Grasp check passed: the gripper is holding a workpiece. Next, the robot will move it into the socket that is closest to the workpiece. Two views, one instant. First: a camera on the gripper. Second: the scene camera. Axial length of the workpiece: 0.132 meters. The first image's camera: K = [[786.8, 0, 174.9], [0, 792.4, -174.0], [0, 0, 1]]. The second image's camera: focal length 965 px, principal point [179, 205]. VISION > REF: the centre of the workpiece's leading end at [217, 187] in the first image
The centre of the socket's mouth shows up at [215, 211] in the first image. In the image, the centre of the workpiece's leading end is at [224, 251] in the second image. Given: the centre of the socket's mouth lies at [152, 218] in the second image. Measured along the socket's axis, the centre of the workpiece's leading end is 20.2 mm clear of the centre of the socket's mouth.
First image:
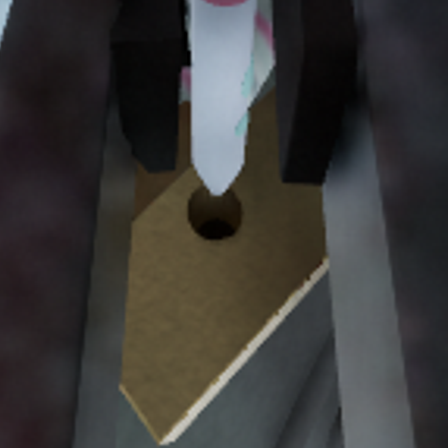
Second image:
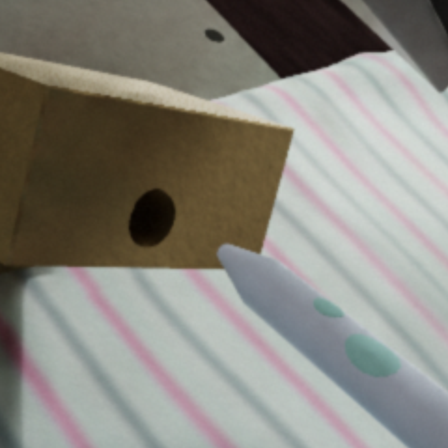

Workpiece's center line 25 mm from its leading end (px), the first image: [219, 118]
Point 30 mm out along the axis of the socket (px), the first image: [212, 174]
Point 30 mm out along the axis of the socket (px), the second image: [267, 273]
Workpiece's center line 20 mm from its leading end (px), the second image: [292, 307]
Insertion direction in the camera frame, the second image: [-0.65, -0.29, 0.71]
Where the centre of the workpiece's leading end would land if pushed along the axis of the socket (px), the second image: [150, 216]
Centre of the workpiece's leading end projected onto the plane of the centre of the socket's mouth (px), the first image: [218, 210]
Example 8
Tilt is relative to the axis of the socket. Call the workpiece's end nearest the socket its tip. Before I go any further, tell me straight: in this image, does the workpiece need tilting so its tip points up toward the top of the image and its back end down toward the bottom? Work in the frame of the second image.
No
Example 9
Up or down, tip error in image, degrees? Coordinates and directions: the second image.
Up 10°
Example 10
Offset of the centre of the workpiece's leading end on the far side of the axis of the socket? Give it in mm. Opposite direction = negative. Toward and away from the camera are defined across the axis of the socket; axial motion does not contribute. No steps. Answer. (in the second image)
-1
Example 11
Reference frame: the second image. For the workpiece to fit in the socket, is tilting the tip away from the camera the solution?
No
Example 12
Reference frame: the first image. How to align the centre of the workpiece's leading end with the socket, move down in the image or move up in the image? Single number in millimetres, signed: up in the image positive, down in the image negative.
0
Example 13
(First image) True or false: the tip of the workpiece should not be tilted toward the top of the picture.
False
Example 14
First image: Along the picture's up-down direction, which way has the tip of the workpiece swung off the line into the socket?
Downward
